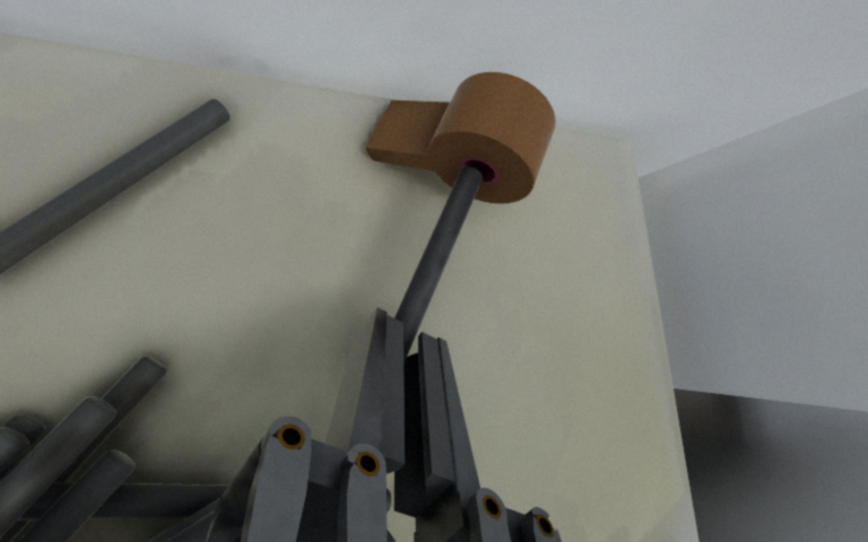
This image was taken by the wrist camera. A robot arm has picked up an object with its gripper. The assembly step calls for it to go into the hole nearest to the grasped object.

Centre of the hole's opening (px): [479, 171]
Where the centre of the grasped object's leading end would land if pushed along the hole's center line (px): [473, 169]
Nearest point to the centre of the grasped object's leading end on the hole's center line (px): [477, 174]
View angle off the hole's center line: 56.7°
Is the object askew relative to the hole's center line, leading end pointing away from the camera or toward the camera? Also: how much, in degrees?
Toward, 2.3°
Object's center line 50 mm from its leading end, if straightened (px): [431, 266]
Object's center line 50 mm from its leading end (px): [430, 268]
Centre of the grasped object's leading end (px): [472, 172]
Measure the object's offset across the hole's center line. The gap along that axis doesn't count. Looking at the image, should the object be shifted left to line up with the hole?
No
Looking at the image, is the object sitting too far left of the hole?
Yes
